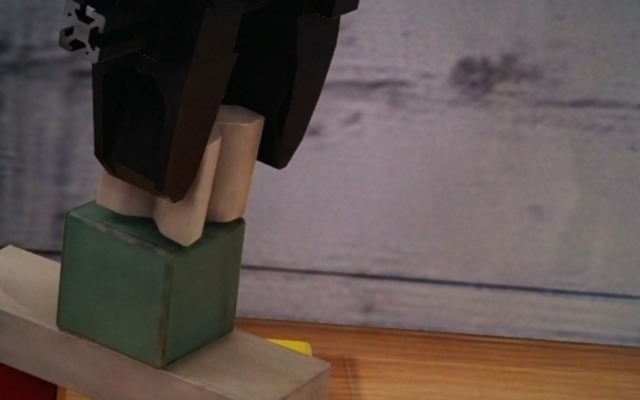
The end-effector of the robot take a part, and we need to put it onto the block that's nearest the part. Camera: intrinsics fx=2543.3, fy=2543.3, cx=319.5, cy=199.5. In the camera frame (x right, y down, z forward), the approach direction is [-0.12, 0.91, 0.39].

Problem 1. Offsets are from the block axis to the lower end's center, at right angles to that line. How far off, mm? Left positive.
-3.1 mm
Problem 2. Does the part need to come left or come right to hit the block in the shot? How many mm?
Left, 3.1 mm
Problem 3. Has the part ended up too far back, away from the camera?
No
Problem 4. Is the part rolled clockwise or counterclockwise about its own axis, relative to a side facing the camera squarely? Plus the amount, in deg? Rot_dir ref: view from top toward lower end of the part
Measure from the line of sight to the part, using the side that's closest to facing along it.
30° clockwise
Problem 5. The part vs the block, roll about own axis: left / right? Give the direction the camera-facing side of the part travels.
Right
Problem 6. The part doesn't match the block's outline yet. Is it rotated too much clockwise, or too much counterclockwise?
It's rotated too much counterclockwise.
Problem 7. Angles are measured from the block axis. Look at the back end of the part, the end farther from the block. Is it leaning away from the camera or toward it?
Toward it
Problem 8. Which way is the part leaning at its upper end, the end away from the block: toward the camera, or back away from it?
Toward the camera
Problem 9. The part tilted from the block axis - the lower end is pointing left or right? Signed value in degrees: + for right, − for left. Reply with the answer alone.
-5
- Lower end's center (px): [171, 209]
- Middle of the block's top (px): [156, 213]
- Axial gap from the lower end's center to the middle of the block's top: 2.1 mm
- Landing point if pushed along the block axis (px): [170, 217]
